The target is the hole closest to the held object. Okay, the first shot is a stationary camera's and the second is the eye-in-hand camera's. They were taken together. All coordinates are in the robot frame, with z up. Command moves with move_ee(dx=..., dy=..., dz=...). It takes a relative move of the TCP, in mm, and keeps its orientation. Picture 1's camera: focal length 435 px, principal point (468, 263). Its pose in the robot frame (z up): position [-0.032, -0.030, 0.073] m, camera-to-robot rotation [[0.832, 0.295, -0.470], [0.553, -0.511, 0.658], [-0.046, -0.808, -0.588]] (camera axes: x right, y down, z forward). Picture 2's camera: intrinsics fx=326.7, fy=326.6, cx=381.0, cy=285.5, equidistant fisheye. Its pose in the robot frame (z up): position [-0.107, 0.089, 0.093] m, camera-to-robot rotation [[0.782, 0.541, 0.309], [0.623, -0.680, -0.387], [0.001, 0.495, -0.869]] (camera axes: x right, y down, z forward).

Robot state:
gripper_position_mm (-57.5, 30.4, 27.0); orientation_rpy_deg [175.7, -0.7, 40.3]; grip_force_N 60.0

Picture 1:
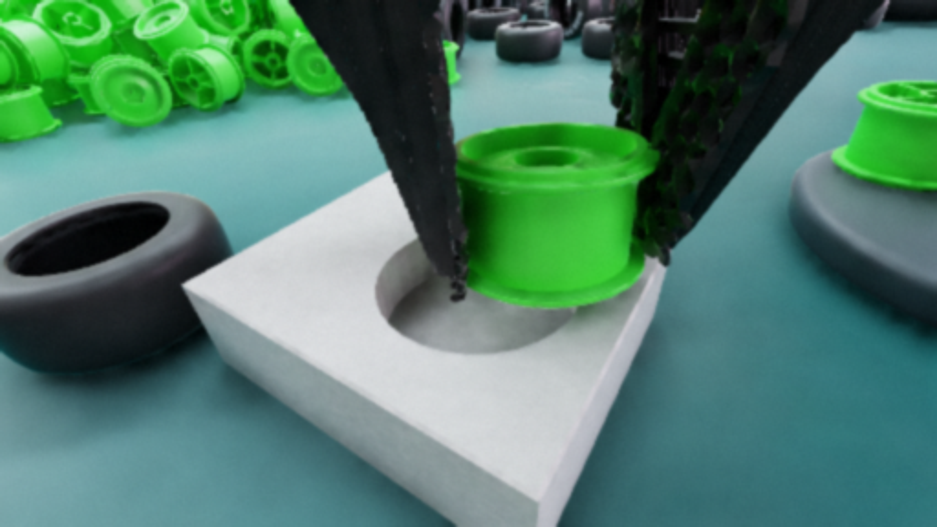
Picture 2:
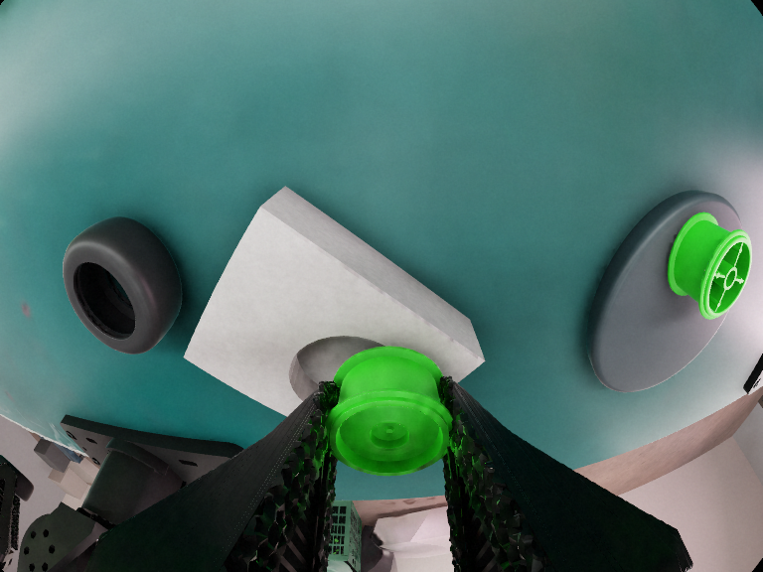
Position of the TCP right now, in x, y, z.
(-57.5, 30.4, 27.0)
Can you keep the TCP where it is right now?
move_ee(dx=0.0, dy=0.0, dz=0.0)
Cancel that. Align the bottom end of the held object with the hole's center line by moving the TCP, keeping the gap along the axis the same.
move_ee(dx=-9.7, dy=-7.6, dz=0.0)
